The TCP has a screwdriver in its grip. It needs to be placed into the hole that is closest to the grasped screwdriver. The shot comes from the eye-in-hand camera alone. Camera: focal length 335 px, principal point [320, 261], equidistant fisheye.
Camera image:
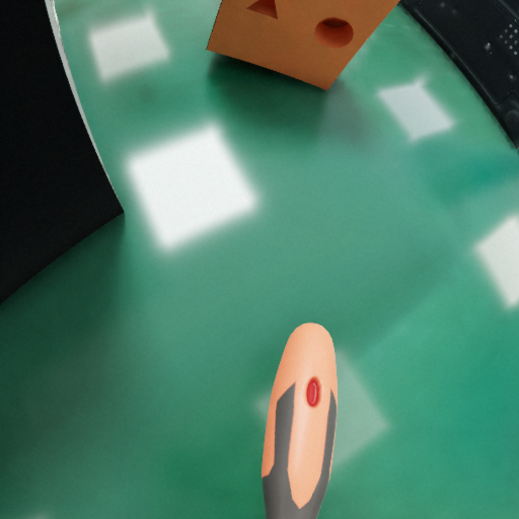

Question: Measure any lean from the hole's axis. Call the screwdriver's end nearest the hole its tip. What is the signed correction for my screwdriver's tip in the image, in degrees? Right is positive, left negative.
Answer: -3°
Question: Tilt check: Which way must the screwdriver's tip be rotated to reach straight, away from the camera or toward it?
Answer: The tip must be rotated 19° toward the camera.
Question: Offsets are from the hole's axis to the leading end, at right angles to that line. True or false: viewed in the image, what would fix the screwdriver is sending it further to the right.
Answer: True
